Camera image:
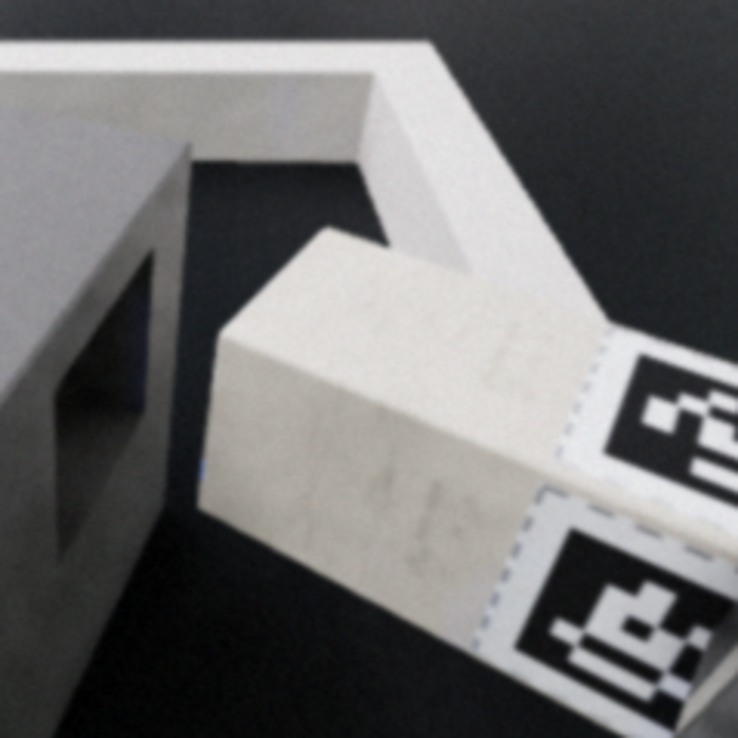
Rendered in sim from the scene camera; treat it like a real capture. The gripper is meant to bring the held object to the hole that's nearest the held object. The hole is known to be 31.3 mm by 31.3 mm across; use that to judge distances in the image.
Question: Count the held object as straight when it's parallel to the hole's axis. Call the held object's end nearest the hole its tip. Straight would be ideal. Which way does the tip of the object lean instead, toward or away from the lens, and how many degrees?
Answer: Away from the lens, 8°
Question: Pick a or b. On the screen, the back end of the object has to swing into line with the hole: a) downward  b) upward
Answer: b
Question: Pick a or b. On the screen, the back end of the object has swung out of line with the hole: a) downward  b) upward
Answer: a
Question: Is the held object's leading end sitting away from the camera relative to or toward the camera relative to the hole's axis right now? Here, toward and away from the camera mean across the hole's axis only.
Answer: away
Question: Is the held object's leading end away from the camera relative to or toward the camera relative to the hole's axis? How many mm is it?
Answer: away, 8.8 mm
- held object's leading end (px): (259, 364)
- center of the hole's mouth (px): (106, 403)
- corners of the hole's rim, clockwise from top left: (154, 244), (144, 412), (57, 569), (53, 390)
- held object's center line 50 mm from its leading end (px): (680, 546)
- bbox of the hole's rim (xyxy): [53, 244, 154, 569]
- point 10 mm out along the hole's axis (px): (179, 426)
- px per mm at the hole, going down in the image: 7.6
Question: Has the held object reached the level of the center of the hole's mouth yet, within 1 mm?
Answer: no
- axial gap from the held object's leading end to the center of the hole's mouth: 16.5 mm
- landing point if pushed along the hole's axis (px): (145, 332)
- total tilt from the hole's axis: 12°
